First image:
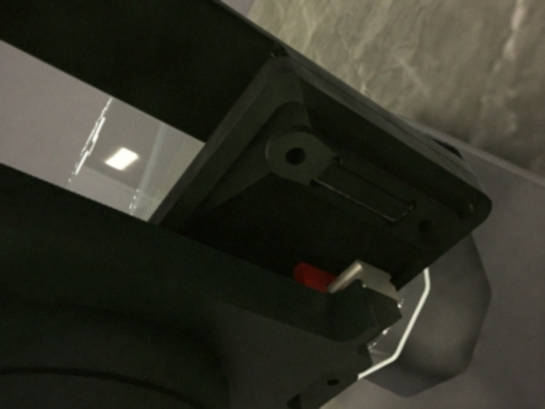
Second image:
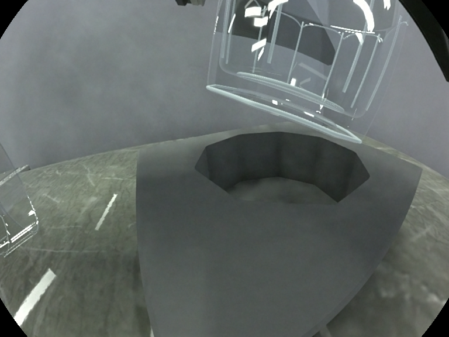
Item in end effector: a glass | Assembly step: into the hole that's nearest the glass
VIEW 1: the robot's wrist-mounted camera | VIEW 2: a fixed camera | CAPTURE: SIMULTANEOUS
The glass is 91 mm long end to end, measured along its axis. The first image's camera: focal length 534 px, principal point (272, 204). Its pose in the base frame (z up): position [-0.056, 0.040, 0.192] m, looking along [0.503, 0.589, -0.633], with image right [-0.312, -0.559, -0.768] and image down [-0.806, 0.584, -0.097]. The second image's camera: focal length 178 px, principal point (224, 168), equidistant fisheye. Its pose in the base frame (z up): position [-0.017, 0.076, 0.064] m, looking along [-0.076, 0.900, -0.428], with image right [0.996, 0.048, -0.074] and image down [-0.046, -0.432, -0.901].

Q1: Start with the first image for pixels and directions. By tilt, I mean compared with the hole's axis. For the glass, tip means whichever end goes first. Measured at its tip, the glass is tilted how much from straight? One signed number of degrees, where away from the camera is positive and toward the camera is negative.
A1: -7°

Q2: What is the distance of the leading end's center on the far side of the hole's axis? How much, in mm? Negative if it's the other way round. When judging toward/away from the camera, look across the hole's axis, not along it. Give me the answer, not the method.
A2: 0.7

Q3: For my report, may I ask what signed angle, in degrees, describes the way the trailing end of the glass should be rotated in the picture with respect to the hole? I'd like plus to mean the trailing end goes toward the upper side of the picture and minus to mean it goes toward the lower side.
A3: -17°
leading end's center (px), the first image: (355, 286)
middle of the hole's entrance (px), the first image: (391, 287)
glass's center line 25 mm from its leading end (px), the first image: (297, 263)
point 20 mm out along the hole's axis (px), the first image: (353, 287)
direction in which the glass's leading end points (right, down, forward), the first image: [0.80, 0.36, 0.48]
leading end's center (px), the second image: (285, 109)
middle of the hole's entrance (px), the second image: (283, 152)
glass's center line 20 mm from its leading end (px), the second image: (299, 62)
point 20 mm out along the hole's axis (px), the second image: (284, 105)
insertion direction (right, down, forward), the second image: [0.07, 0.90, 0.43]
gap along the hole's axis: 18.1 mm
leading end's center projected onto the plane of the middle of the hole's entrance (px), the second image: (283, 152)
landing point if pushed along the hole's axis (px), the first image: (390, 286)
